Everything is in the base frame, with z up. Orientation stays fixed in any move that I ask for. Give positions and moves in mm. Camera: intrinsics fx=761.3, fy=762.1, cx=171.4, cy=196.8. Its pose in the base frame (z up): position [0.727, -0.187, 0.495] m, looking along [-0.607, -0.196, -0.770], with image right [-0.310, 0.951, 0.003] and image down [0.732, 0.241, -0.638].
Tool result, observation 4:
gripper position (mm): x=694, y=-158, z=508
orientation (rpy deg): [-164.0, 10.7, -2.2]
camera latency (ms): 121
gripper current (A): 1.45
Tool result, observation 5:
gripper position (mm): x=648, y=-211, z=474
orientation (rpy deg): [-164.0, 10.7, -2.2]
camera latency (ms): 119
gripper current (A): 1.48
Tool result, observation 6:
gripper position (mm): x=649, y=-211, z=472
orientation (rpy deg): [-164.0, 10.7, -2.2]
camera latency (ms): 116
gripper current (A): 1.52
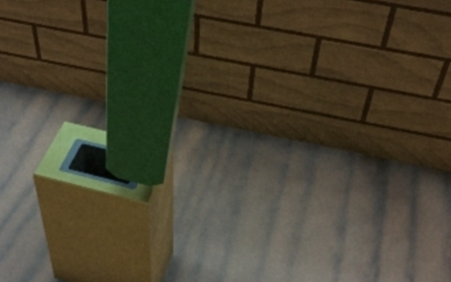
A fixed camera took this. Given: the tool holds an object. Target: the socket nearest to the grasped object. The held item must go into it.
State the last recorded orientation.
[-164.0, 10.7, -2.2]

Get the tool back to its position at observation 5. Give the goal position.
x=648, y=-211, z=474
